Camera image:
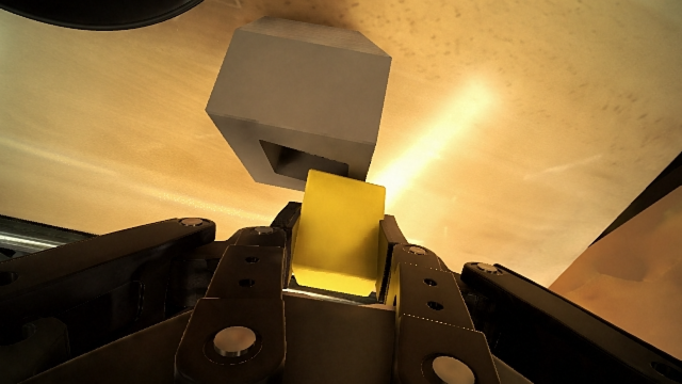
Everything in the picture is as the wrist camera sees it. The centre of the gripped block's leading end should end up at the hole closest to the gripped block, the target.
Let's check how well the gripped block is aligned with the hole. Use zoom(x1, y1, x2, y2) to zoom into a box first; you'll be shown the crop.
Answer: zoom(160, 70, 460, 370)
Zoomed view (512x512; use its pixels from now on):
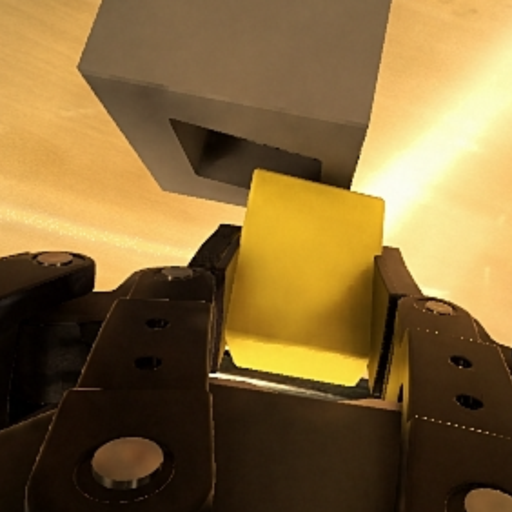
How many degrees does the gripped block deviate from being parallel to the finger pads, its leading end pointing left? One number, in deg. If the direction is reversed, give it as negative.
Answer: 0
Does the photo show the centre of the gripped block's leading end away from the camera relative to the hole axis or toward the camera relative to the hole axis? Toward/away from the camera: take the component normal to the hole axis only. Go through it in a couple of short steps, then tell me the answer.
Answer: Leading end at (317, 212), hole at (252, 168)
Gap along the axis ≈ 4.6 mm
Pushed straight in, it lands at (320, 196)
Its miss has a component of 11.9 px away from the camera
Scale that way ≈ 1.29 px/mm
Offset = 11.9 / 1.29 = 9.2 mm
Answer: Away
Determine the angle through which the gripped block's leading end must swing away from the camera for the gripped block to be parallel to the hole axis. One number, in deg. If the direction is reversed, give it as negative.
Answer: -10
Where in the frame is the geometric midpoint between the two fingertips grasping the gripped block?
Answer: (307, 267)
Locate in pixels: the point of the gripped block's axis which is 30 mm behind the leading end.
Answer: (302, 323)
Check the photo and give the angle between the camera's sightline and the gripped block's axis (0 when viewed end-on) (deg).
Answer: 63°
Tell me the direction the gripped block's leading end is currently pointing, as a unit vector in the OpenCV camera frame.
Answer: [0.13, -0.88, 0.45]
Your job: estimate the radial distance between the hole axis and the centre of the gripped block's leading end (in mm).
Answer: 20.9 mm
